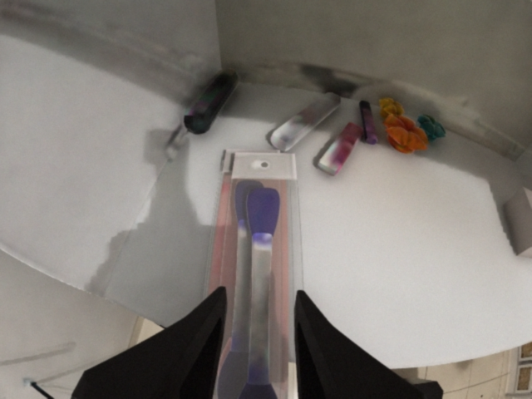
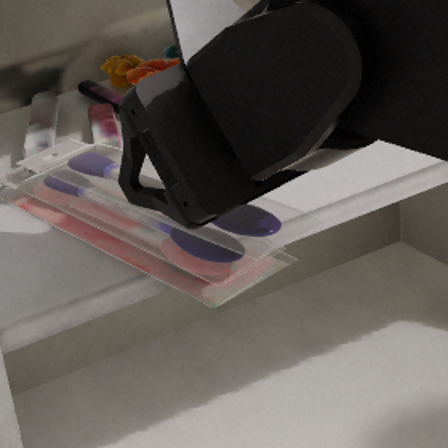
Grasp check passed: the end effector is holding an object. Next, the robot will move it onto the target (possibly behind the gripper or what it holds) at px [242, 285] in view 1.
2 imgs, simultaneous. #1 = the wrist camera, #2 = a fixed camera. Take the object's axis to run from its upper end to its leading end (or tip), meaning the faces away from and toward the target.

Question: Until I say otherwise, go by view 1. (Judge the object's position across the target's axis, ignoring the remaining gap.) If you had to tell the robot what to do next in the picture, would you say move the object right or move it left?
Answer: I'd say move it left.
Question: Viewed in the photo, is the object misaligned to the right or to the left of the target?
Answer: Right
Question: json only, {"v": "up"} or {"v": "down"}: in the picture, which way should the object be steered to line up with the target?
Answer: {"v": "up"}
